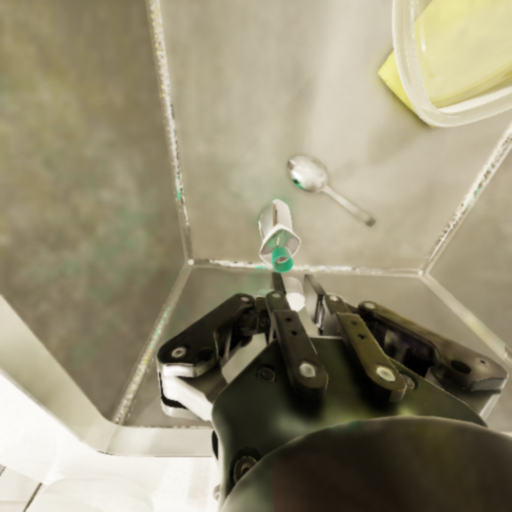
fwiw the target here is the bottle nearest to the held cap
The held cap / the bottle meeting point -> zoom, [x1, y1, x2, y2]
[240, 230, 340, 330]
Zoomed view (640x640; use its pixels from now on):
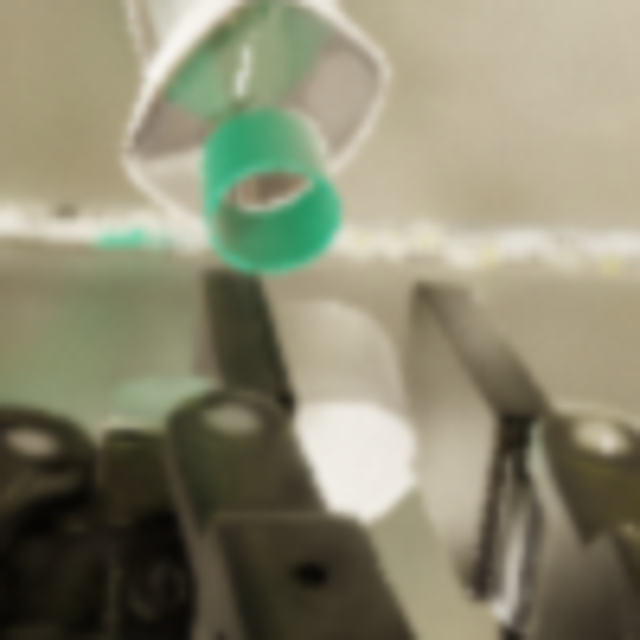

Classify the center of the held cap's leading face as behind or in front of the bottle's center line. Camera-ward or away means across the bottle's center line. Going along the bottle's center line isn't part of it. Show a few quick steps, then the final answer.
Leading end at [304, 368], bottle at [273, 219]
Gap along the axis ≈ 29.5 mm
Pushed straight on, it lands at [278, 235]
Its miss has a component of 16.7 px away from the viewer
Scale that way ≈ 5.3 px/mm
Offset = 16.7 / 5.3 = 3.2 mm
Final answer: behind

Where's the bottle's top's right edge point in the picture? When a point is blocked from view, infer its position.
[340, 207]

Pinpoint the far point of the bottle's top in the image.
[283, 271]

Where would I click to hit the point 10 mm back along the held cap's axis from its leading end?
[316, 422]

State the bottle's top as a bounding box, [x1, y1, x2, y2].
[206, 164, 340, 272]

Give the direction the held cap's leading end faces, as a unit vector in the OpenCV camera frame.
[-0.03, -0.56, 0.83]

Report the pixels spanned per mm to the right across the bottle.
6.7
